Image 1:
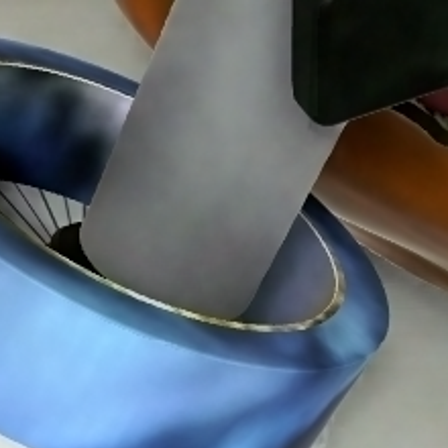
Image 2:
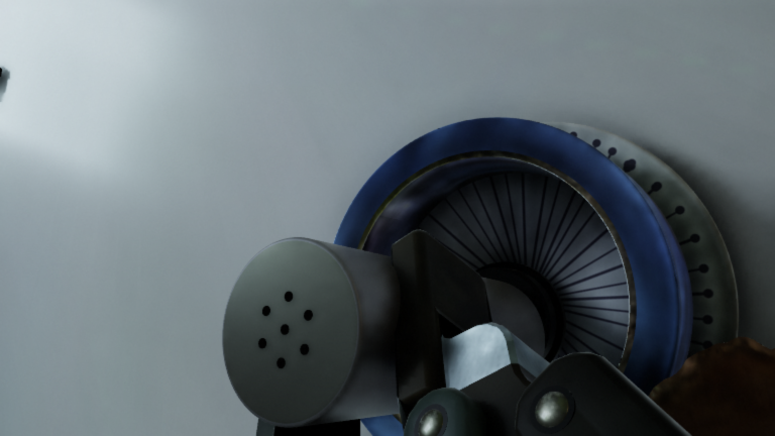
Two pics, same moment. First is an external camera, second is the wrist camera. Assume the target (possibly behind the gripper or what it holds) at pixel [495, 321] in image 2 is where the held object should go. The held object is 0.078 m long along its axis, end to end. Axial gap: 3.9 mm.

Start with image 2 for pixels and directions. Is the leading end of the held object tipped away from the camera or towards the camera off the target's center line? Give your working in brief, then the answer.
Leading end at [487, 339]
50 mm back along its center line: [381, 334]
If it were straight, that would be at [391, 349]
The difference has a component of 9.3 px away from the camera
At about 4.25 px/mm, that's 9.3 / 4.25 = 2.2 mm
Its rear end leans asin(2.2 / 50) = 3° that way, so its leading end points towards the camera
So: towards
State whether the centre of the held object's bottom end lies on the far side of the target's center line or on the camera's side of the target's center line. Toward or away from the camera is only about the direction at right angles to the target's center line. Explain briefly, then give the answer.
Image 2: leading end at [487, 339], target at [495, 321]
Image 1: leading end at [166, 262], target at [133, 269]
Let g be the gap along the axis, d the offset away from image 2's camera, and s the offset downward in image 2
s ≈ 4.4 mm
In image 2 it looks 2.3 mm out along the axis: 0.37 g + 0.93 d - 0.03 s = 2.3
In image 1 it looks 3.6 mm out along the axis: 0.9 g - 0.41 d + 0.13 s = 3.6
Solving: g = 3.9 mm, d = 1.1 mm
So: far side
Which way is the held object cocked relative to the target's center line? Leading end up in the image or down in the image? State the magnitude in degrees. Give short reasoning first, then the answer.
Leading end at [487, 339]
50 mm back along its center line: [381, 334]
If it were straight, that would be at [391, 349]
The difference has a component of 16.5 px up in the image
At about 5.07 px/mm, that's 16.5 / 5.07 = 3.3 mm
Its rear end leans asin(3.3 / 50) = 4° that way, so its leading end points down in the image
So: down, 4 degrees
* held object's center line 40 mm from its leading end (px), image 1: [267, 49]
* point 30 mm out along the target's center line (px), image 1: [213, 117]
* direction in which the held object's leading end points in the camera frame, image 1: [-0.37, 0.74, 0.56]
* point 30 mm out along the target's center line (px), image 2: [446, 324]
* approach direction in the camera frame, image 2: [0.52, 0.12, 0.85]
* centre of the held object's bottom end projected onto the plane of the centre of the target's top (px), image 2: [493, 338]
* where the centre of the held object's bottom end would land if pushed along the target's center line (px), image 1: [156, 281]
